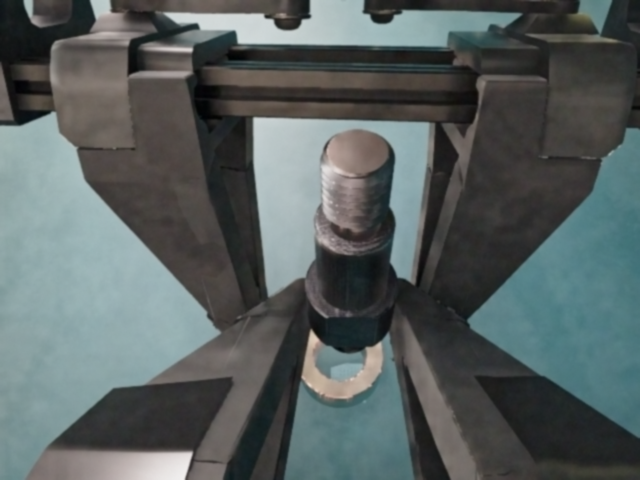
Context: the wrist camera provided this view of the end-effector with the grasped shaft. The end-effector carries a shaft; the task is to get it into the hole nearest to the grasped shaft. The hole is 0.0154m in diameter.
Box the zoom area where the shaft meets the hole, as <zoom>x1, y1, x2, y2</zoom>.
<zoom>240, 240, 470, 470</zoom>
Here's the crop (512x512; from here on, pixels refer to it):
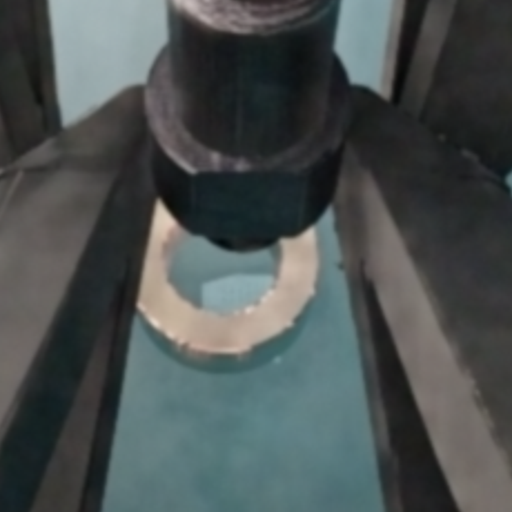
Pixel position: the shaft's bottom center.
(240, 209)
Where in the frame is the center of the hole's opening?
(222, 255)
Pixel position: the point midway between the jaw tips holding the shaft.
(244, 126)
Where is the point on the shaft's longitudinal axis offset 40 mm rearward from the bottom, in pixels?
(250, 13)
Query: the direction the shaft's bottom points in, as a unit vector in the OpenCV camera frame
[0.02, 0.57, 0.82]
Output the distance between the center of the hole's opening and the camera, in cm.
16.2 cm
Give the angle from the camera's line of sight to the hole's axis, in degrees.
20.6°
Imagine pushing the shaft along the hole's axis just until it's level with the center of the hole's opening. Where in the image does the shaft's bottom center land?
(240, 271)
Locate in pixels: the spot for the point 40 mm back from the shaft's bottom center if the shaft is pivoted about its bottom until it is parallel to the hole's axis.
(243, 28)
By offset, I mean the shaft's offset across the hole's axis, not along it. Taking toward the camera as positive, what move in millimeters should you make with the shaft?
-2.1 mm
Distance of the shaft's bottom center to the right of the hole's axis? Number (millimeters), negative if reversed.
2.3
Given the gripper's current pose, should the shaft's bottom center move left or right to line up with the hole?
left
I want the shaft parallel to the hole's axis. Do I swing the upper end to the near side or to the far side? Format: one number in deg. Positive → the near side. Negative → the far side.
2.3
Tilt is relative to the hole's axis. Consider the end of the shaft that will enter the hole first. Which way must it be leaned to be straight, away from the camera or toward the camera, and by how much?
Away from the camera, 2.3°
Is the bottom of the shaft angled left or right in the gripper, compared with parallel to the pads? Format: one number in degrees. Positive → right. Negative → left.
-0.4
